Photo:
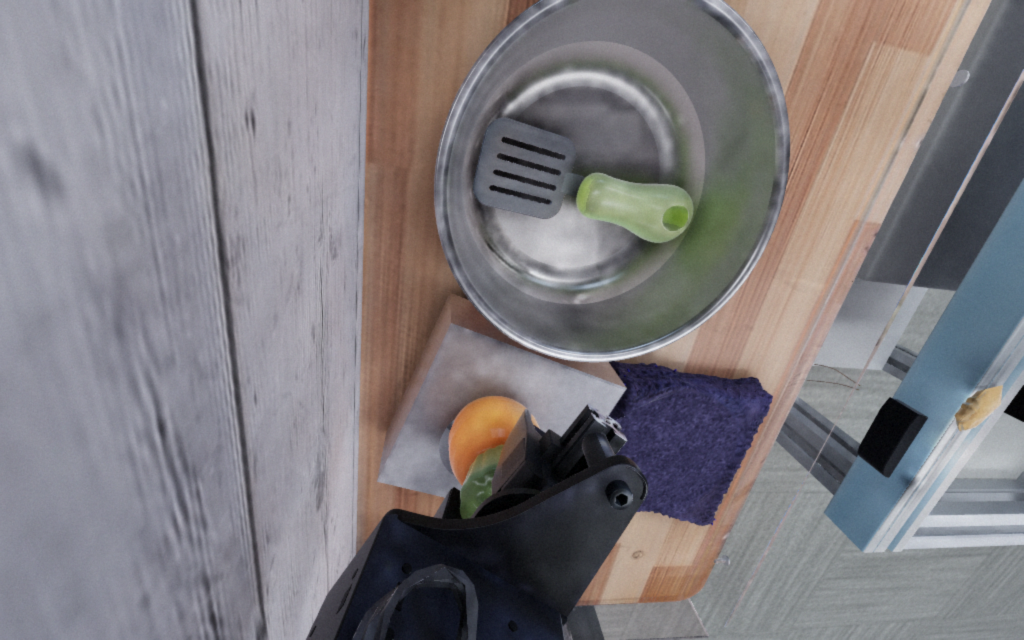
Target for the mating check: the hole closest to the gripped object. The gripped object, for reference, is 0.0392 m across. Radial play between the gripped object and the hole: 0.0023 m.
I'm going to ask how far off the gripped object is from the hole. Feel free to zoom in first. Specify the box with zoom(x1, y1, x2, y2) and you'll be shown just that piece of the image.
zoom(380, 330, 570, 520)
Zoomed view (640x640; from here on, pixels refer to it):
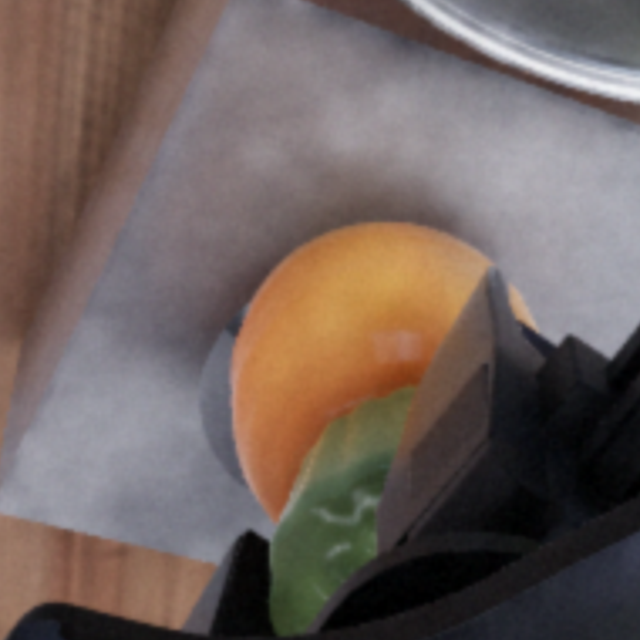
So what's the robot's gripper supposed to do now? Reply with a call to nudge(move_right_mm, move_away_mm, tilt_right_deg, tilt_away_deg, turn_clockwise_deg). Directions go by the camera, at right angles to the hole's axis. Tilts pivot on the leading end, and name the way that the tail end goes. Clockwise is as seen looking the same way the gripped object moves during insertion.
nudge(-3.1, 9.4, -1, 8, 0)
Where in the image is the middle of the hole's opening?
[365, 394]
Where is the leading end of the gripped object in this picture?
[381, 344]
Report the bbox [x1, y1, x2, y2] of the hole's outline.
[199, 258, 524, 518]
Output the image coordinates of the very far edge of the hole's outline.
[384, 516]
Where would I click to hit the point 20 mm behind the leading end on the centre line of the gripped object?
[399, 436]
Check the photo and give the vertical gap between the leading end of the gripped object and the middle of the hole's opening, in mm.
1.9 mm
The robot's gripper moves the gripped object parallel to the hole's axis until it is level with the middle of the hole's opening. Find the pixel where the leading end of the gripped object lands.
[380, 334]
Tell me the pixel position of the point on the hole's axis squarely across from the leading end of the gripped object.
[366, 404]
